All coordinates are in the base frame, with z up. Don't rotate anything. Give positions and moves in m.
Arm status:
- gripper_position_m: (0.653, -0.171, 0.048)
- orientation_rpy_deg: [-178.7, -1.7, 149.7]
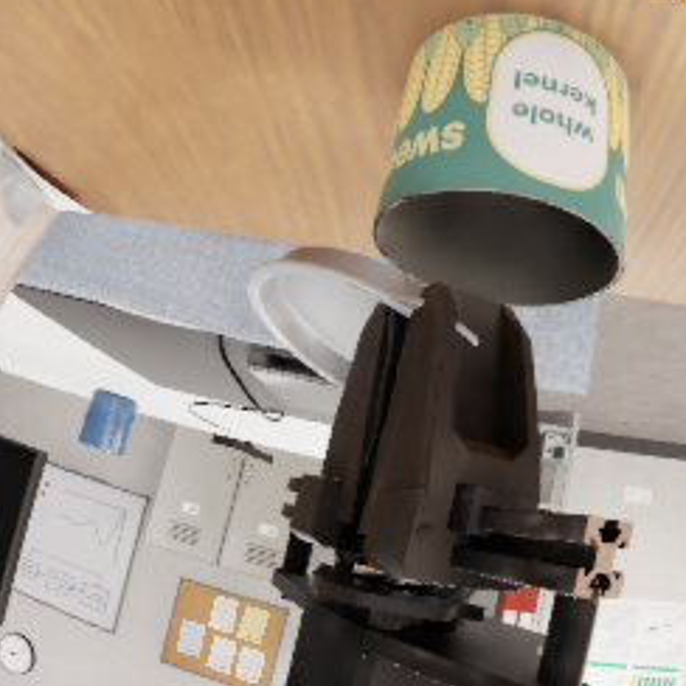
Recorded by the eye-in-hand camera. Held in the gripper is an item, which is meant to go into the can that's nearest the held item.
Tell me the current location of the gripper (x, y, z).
(0.653, -0.171, 0.048)
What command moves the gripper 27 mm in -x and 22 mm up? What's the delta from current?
(-0.027, 0.000, 0.022)
